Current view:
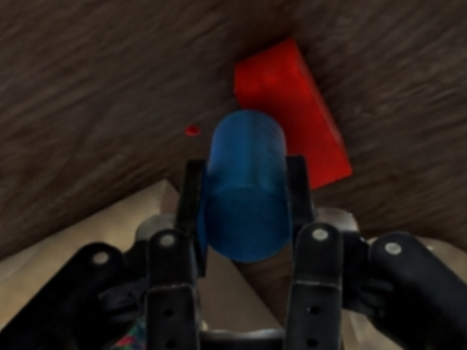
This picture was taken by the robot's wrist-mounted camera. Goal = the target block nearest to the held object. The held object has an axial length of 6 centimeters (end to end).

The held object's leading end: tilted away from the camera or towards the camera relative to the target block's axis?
away
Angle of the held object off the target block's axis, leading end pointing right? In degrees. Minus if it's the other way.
0
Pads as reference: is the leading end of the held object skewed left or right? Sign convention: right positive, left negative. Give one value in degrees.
1
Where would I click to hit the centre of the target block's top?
(294, 135)
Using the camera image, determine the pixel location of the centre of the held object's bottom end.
(248, 142)
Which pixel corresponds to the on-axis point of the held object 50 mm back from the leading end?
(246, 209)
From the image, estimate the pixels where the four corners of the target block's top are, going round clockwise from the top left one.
(232, 93), (297, 63), (353, 174), (293, 198)
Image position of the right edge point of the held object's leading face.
(285, 140)
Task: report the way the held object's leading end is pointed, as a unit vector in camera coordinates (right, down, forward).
[0.08, -0.47, 0.88]
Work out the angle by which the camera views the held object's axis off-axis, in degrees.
27°
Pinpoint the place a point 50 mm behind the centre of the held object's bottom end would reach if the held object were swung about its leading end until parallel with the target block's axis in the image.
(248, 218)
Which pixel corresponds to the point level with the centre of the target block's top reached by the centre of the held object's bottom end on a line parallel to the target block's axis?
(248, 134)
